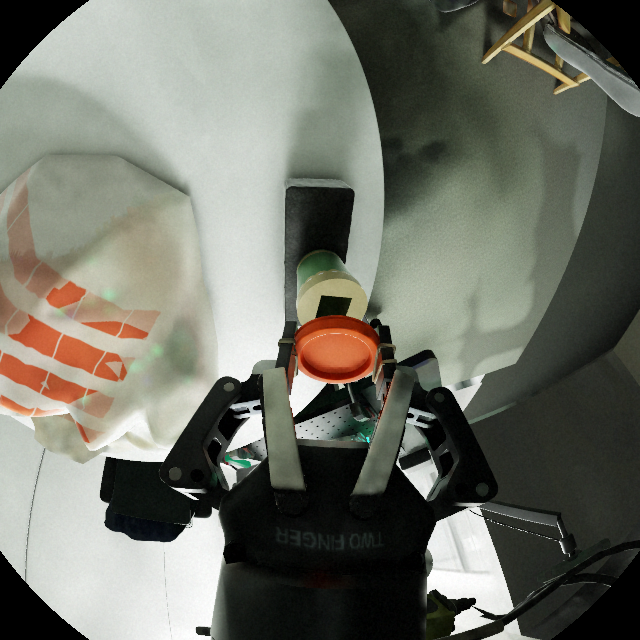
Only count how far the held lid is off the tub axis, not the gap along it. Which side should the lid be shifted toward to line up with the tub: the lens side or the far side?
the lens side
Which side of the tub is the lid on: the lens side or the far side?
the far side
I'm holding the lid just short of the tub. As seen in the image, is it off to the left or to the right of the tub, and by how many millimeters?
To the left, 5.7 mm
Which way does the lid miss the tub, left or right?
left
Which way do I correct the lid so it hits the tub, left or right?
right
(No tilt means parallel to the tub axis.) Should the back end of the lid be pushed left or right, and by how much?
Right, 13.3°
